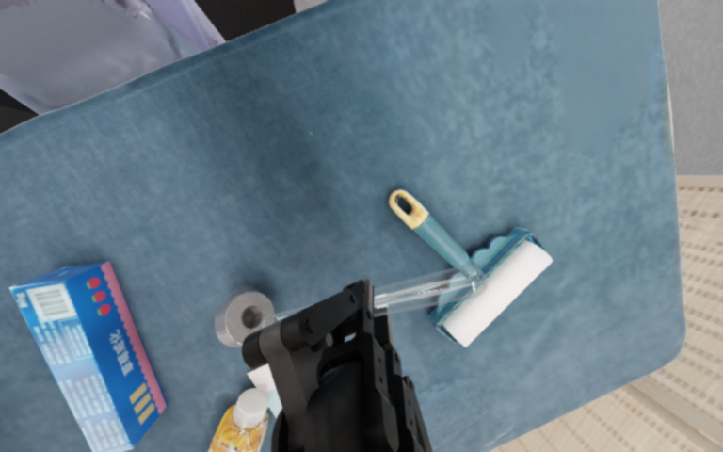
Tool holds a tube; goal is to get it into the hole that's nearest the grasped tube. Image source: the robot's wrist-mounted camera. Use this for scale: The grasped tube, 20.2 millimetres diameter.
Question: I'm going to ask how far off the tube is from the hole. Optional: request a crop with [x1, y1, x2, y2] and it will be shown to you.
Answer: [220, 280, 320, 380]
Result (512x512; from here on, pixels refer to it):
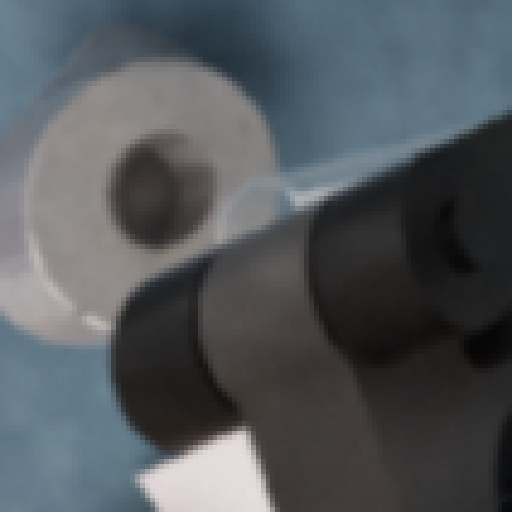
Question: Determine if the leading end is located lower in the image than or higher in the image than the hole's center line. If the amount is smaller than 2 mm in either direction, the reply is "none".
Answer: Lower
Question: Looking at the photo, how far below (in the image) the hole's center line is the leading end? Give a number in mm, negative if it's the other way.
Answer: 13.6
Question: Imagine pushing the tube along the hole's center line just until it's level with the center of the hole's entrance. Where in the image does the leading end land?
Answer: [169, 257]
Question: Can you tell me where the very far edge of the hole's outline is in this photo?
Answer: [215, 175]
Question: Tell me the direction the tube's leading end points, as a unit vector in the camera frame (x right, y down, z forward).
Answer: [-0.82, 0.34, 0.46]
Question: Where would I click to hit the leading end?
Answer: [261, 234]
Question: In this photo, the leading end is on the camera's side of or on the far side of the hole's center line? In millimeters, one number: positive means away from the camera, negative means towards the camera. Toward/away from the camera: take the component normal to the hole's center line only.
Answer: -0.9
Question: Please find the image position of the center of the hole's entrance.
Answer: [163, 188]
